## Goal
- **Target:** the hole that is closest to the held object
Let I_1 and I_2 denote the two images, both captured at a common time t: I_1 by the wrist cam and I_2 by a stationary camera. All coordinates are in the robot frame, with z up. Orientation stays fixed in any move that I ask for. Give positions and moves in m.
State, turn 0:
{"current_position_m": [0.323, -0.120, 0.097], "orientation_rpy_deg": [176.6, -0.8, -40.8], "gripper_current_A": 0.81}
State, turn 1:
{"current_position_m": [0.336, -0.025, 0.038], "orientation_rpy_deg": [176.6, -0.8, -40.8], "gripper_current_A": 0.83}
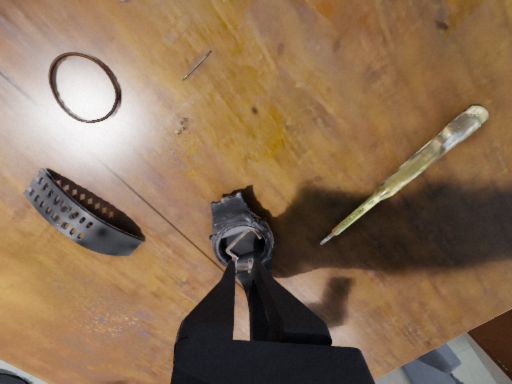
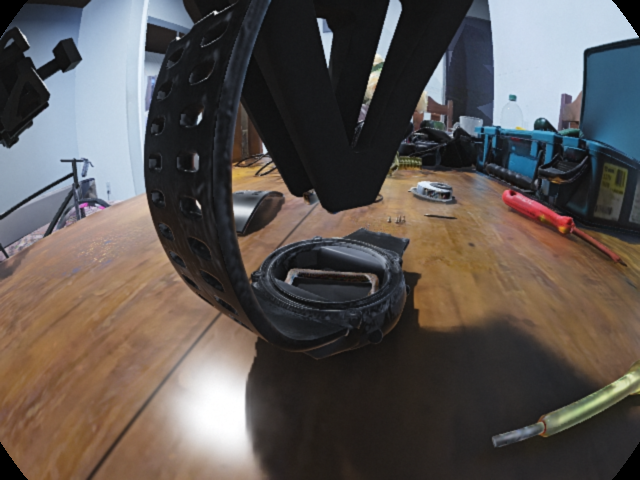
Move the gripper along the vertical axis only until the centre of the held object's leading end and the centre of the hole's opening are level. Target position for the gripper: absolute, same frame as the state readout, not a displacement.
[0.336, -0.025, 0.017]

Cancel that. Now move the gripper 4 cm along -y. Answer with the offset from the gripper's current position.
[0.000, -0.040, 0.000]
